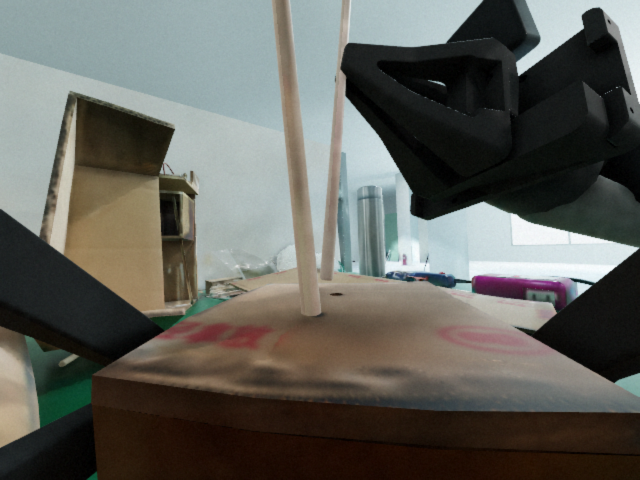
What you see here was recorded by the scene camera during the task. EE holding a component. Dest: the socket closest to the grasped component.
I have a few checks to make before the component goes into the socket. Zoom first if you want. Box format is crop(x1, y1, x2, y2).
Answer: crop(260, 220, 380, 340)
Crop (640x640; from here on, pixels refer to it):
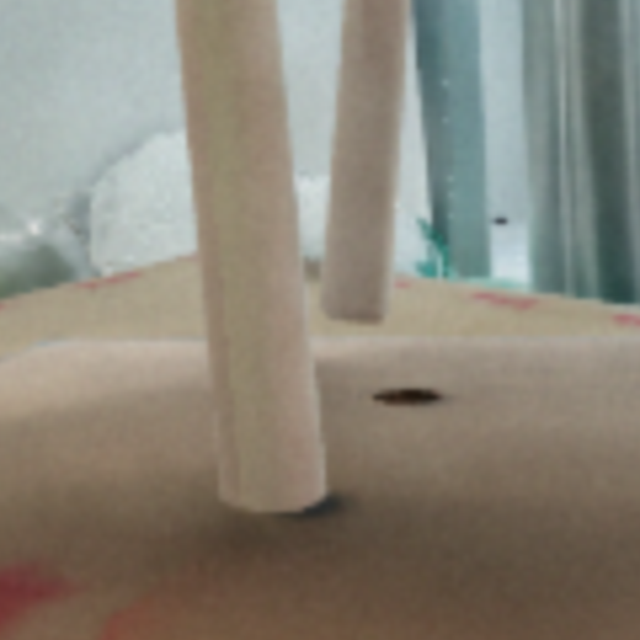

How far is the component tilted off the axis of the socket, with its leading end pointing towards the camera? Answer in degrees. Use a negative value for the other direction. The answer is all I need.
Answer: +12

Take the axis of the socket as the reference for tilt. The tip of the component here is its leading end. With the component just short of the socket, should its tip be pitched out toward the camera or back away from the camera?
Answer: Back away from the camera

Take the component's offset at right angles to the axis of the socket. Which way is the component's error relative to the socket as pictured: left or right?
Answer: Left

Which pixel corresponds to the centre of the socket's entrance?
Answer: (406, 397)

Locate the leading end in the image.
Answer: (354, 321)

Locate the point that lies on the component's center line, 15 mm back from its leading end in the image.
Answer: (370, 101)

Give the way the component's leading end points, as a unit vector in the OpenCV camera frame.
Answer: [-0.08, 0.97, -0.24]

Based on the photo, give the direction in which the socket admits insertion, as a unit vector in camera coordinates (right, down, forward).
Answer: [0.03, 1.00, -0.03]

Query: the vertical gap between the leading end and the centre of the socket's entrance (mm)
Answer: 4.7 mm

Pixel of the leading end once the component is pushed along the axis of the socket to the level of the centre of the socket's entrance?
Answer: (356, 393)
